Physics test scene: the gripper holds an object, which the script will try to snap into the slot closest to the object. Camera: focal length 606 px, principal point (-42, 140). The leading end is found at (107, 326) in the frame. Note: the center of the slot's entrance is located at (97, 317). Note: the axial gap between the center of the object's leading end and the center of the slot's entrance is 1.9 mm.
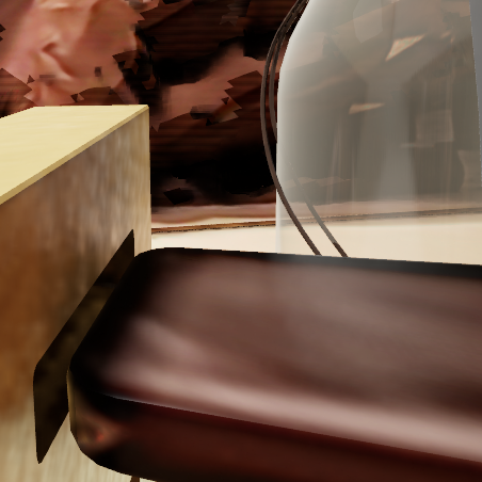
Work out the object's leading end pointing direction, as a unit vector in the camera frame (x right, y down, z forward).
[-0.89, 0.02, 0.46]

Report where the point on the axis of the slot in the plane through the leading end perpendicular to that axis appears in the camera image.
(106, 319)

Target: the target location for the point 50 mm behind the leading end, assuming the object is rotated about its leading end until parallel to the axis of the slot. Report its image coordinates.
(378, 367)

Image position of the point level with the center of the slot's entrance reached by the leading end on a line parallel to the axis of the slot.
(98, 325)

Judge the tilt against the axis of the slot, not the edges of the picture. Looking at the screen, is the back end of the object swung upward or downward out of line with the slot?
upward

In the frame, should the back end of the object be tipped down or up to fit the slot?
down

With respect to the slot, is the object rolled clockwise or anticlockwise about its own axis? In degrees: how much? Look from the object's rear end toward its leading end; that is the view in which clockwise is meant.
0°

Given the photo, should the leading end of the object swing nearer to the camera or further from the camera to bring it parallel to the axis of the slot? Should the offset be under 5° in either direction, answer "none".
none

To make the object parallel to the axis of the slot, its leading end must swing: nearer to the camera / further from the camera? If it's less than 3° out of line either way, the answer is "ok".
ok

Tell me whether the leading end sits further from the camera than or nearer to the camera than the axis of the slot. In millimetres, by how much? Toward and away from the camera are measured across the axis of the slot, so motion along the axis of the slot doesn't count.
Further, 1 mm
